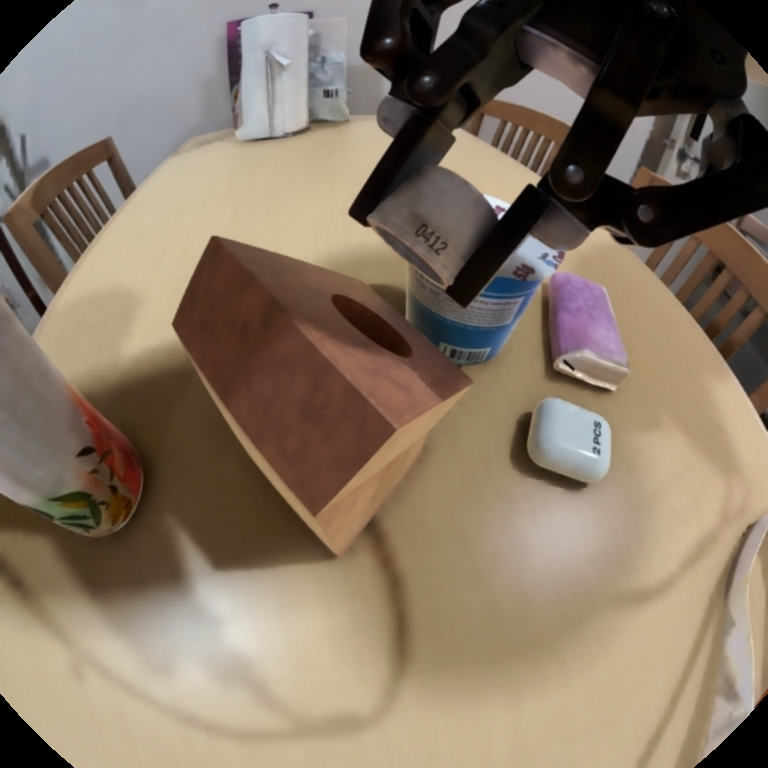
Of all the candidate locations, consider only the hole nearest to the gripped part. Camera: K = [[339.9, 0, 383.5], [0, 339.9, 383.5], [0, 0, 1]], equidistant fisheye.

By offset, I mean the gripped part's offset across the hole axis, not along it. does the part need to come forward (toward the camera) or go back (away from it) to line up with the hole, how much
back, 10 mm
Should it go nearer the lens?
No
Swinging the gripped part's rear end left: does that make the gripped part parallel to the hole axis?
Yes
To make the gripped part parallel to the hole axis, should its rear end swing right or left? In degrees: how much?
Left, 3.2°
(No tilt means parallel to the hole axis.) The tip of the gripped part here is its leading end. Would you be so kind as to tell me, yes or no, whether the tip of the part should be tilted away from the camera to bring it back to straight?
Yes
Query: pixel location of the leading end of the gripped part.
(409, 255)
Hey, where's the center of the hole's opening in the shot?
(373, 324)
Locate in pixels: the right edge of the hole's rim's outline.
(413, 354)
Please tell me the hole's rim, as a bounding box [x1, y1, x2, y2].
[331, 293, 413, 358]
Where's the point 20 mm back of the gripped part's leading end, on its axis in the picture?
(454, 206)
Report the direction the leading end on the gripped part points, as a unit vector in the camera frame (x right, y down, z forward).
[-0.65, 0.73, 0.20]
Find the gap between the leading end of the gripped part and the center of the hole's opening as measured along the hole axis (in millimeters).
25 mm
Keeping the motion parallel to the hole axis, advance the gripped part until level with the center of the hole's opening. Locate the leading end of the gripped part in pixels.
(358, 323)
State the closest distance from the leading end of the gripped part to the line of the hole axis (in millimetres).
11 mm
